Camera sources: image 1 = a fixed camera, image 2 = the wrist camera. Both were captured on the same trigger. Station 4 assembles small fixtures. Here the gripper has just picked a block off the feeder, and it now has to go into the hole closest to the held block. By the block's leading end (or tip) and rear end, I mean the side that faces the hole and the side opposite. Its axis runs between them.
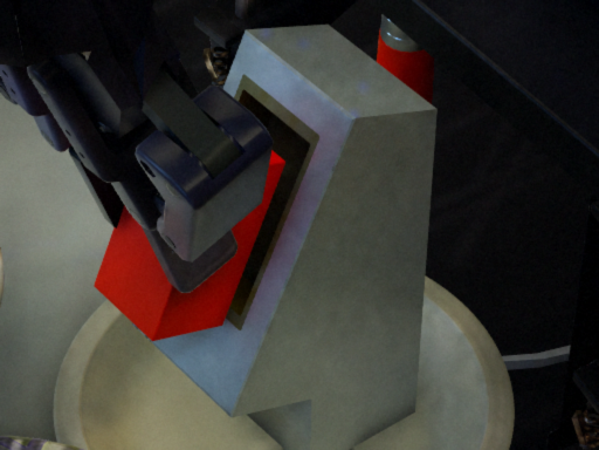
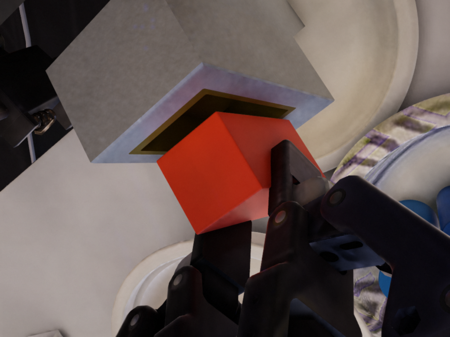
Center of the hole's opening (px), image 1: (241, 203)
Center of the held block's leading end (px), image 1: (223, 218)
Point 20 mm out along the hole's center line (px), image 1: (193, 210)
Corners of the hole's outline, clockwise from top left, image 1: (243, 88), (310, 144), (240, 316), (177, 259)
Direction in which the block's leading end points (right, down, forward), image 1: [0.69, -0.13, 0.71]
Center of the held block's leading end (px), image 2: (228, 138)
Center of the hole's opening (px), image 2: (221, 128)
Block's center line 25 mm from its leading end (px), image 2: (262, 194)
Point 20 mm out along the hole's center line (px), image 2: (248, 174)
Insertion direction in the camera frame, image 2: [-0.48, -0.84, 0.27]
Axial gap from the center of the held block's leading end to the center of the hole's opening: 2.1 mm
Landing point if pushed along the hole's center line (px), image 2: (225, 133)
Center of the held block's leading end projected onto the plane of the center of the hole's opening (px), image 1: (228, 217)

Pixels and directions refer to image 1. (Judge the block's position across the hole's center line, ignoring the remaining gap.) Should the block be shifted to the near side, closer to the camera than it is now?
Yes

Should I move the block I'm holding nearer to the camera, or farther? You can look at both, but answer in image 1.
I should move it nearer.

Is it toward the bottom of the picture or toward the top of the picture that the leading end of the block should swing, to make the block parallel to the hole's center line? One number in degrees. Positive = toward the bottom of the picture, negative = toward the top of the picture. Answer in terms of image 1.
1

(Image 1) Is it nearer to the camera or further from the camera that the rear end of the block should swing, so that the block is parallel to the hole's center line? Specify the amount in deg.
Nearer, 1°

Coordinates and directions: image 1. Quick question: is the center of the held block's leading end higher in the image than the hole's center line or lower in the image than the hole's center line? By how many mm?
Lower, 3.6 mm

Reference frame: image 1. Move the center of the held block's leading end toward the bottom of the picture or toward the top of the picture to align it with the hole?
Up

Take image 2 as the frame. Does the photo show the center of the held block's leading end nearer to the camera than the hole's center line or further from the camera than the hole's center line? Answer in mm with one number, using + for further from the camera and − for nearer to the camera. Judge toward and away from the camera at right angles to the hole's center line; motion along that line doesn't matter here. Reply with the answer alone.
7.4

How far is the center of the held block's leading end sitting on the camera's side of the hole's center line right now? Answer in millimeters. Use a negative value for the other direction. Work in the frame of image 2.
-7.4
